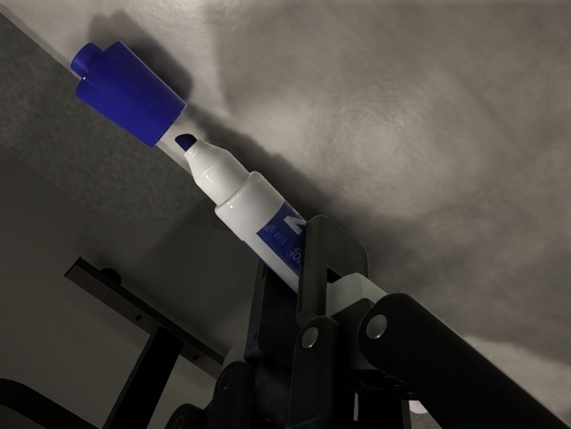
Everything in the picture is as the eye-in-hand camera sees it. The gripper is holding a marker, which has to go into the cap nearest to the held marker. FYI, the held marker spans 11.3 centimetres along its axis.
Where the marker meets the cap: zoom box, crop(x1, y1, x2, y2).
crop(150, 80, 300, 230)
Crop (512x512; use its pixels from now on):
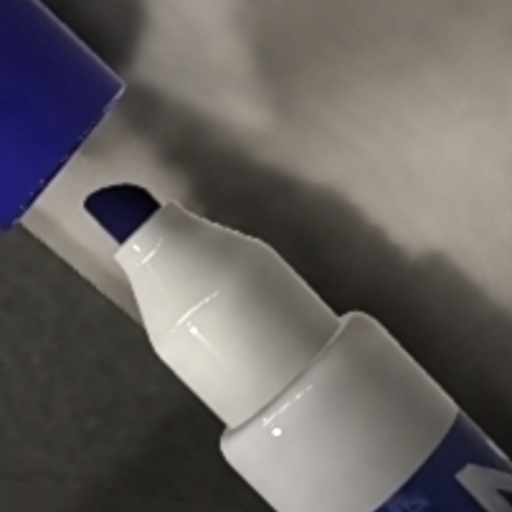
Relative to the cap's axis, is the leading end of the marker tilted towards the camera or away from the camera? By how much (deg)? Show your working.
If it were straight, the marker would be seen about 90° from end-on
It's seen about 87° from end-on
Its tail end leans 90 - 87 = 3° towards the camera, so its leading end points away from the camera
Answer: away, 3°
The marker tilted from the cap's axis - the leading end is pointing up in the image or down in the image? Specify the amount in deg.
up, 7°
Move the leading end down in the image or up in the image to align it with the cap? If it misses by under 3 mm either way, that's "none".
none
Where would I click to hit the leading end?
[93, 190]
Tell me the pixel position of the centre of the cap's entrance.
[66, 159]
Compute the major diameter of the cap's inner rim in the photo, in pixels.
167 px
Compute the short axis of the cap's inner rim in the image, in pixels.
4 px
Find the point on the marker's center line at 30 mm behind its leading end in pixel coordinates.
[348, 451]
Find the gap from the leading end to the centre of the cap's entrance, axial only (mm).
3.2 mm
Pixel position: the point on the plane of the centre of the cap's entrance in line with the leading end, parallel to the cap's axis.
[62, 164]
